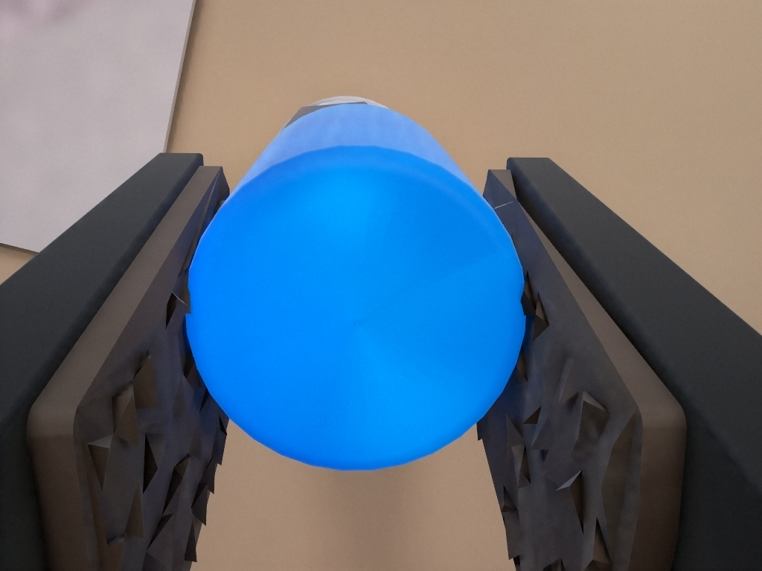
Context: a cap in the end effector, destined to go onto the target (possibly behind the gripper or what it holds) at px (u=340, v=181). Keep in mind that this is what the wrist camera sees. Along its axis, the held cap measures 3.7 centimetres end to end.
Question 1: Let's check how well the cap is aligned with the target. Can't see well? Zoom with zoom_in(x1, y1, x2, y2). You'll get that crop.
zoom_in(150, 40, 530, 420)
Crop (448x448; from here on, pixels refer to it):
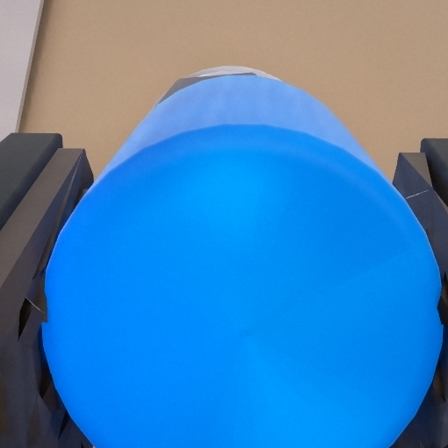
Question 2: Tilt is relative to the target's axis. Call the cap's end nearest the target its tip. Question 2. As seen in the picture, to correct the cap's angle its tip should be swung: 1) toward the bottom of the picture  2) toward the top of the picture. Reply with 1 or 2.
1
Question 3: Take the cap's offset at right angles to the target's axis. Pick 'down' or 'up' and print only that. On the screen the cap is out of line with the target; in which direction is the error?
down
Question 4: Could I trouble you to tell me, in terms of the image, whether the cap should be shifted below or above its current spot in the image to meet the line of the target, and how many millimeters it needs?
Above, 3.4 mm
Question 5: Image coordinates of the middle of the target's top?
(224, 166)
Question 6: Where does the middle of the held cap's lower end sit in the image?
(241, 203)
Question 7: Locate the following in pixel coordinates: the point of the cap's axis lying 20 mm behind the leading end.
(242, 257)
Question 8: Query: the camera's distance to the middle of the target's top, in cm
9.7 cm
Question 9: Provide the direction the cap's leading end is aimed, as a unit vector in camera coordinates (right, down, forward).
[-0.03, -0.29, 0.96]
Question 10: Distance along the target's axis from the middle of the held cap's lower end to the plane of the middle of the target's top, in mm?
Hard to tell from nearly end-on: probably 1 to 12 mm. A look from the side would settle it.
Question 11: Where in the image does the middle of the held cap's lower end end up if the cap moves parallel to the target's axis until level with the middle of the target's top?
(242, 201)
